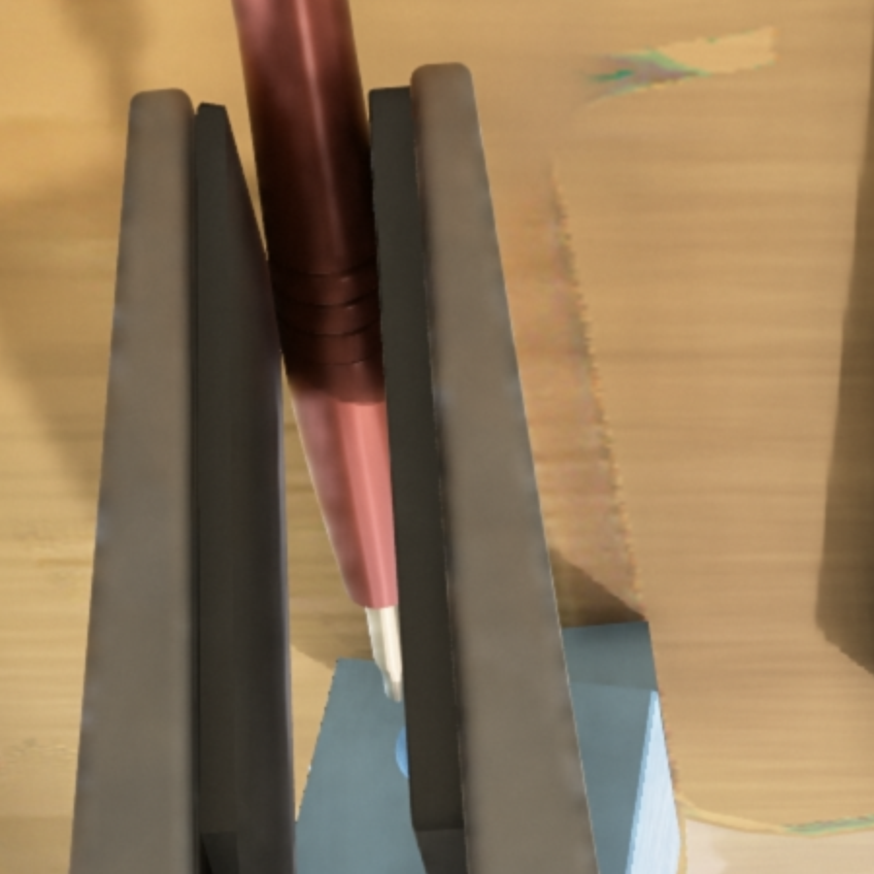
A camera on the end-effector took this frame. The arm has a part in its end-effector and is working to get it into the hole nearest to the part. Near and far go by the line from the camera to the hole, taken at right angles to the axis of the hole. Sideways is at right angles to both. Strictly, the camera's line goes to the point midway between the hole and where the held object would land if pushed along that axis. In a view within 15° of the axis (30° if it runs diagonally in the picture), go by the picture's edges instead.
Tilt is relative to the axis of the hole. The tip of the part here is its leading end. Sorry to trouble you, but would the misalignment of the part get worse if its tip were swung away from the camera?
No

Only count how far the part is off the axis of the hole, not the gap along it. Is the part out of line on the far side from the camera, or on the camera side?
On the far side from the camera, 3.7 mm.

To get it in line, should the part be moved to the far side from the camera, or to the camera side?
To the camera side, 3.7 mm.

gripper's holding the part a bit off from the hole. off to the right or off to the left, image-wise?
to the left

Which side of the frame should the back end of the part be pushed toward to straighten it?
Left

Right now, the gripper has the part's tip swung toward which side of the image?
Left

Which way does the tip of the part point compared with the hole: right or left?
Left
